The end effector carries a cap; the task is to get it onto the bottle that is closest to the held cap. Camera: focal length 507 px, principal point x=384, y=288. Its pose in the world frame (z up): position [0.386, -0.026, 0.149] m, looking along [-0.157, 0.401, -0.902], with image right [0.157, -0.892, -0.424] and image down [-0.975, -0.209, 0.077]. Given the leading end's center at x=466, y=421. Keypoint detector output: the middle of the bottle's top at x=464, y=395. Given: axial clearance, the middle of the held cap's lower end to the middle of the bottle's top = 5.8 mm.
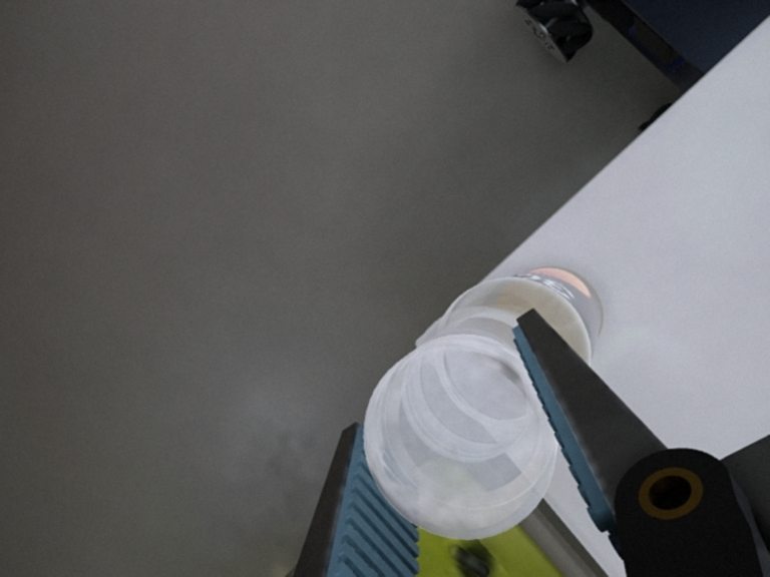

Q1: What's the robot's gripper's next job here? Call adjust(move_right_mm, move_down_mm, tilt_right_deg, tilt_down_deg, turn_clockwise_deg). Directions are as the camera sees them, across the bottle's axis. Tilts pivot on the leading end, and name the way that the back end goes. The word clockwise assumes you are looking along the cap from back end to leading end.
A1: adjust(-2.3, -4.5, -8, 7, 0)

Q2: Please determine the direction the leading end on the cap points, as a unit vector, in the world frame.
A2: [-0.14, 0.12, -0.98]

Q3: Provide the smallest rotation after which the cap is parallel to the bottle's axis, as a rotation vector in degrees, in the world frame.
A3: [-7, -8, 0]

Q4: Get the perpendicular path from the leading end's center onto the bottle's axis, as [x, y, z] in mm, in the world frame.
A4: [4.0, 3.1, 0.0]

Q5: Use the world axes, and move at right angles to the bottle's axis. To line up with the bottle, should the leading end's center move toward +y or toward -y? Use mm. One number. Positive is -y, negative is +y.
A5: -3.1
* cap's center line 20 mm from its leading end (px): x=453, y=442
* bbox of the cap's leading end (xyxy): [383, 334, 558, 510]
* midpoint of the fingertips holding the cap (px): x=461, y=411
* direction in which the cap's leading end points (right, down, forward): [0.29, 0.04, 0.96]
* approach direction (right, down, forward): [0.42, -0.08, 0.90]
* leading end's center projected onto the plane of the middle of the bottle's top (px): x=472, y=414
